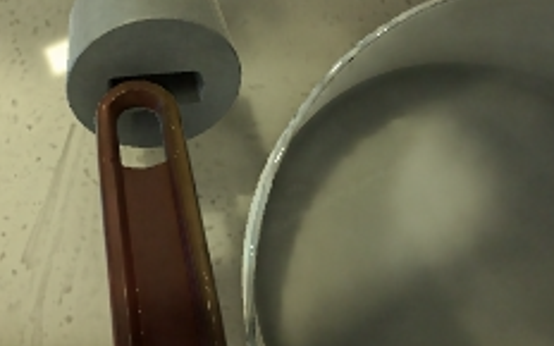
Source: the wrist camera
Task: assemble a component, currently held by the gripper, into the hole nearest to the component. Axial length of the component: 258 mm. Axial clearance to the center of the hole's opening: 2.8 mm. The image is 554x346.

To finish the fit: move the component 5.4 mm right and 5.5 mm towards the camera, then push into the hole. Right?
No. That move goes the wrong way. Tilt the component's rear end 14° towards the camera, pivoting on its leading end. Move the component 5.4 mm right and 5.5 mm away from the camera. Then push it straight in.
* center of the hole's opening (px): (154, 90)
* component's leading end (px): (132, 85)
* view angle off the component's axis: 56°
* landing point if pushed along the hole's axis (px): (132, 77)
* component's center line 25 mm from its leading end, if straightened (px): (141, 163)
